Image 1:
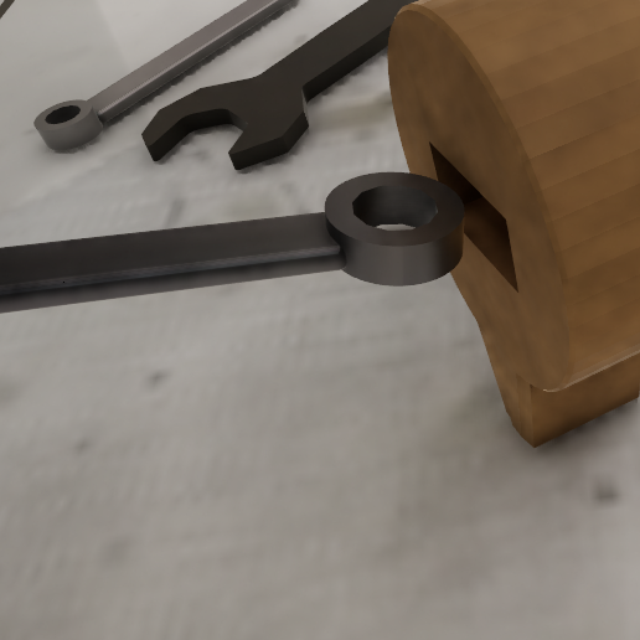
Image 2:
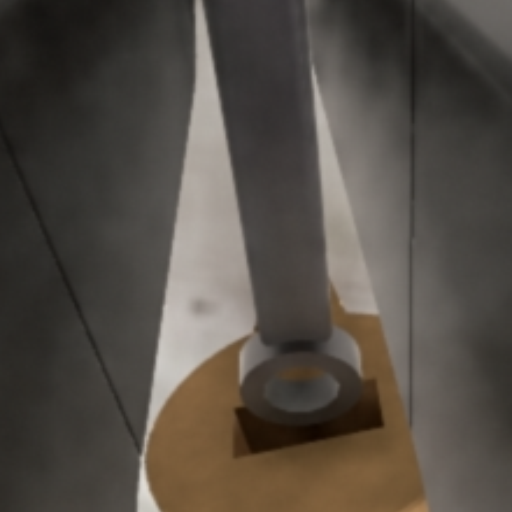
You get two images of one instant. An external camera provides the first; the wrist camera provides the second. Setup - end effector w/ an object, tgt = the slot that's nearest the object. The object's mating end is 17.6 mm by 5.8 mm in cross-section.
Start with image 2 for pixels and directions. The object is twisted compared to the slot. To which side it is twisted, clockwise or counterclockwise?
Clockwise

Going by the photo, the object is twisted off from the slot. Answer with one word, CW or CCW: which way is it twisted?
CW

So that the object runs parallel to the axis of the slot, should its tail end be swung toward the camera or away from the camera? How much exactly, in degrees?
Away, 13 deg

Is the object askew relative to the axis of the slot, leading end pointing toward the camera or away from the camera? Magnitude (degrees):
Away, 13 deg
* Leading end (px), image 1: (460, 219)
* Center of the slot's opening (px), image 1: (472, 215)
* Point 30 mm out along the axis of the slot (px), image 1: (261, 304)
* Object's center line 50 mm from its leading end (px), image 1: (50, 270)
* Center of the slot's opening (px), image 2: (306, 417)
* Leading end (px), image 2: (305, 409)
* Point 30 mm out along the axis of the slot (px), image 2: (254, 258)
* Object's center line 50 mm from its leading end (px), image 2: (267, 153)
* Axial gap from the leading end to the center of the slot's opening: 2 mm
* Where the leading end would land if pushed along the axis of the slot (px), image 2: (307, 417)
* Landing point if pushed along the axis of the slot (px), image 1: (472, 214)
